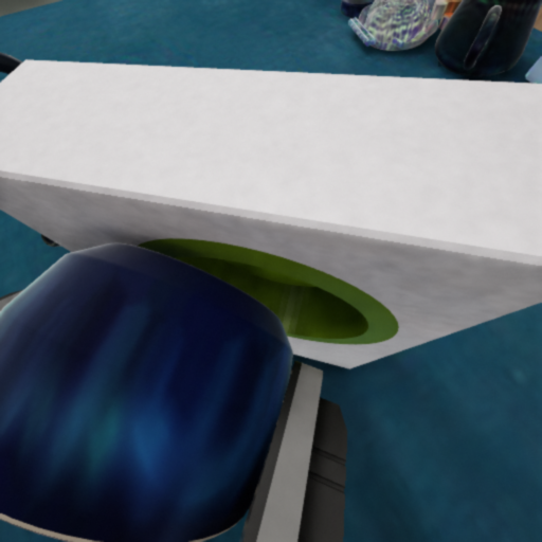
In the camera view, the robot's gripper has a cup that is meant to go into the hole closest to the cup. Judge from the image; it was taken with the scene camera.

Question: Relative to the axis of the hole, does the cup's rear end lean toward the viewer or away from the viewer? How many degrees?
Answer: Away, 2.0°
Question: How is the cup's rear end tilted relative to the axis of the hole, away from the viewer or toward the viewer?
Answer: Away
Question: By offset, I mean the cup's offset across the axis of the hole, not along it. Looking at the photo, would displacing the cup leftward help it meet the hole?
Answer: No
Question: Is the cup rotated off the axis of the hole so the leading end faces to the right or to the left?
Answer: Right
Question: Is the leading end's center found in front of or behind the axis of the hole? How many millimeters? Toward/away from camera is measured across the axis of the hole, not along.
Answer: In front, 8.7 mm
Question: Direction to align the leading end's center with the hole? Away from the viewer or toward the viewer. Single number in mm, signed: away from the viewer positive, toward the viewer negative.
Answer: +8.7
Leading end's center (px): [198, 293]
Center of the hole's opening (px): [260, 308]
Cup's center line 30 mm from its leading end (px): [139, 410]
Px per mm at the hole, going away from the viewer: 0.8
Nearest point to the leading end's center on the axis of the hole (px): [257, 318]
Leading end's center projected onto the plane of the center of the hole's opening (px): [203, 281]
